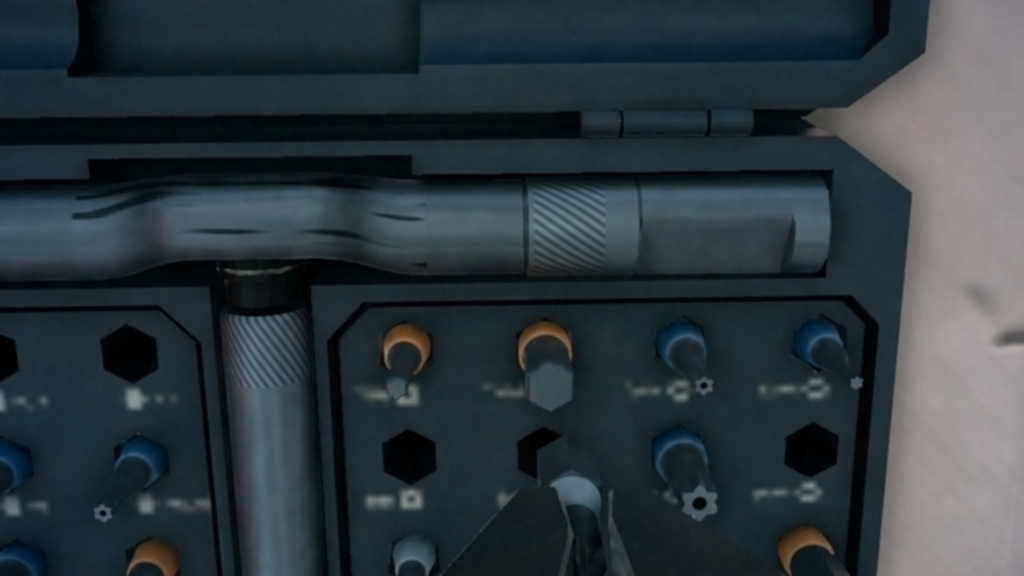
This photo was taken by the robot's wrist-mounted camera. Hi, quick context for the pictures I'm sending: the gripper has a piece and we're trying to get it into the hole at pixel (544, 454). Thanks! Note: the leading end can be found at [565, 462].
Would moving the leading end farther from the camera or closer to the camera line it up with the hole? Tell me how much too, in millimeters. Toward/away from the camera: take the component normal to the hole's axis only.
Farther, 7.5 mm
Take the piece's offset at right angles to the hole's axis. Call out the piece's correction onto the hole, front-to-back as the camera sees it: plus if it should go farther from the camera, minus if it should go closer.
+7.5 mm
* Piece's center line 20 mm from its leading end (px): [580, 553]
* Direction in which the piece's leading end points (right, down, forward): [-0.02, -0.27, 0.96]
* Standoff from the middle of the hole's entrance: 19.2 mm
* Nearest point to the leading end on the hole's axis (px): [552, 524]
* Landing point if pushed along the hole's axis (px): [554, 400]
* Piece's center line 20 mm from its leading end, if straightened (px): [579, 551]
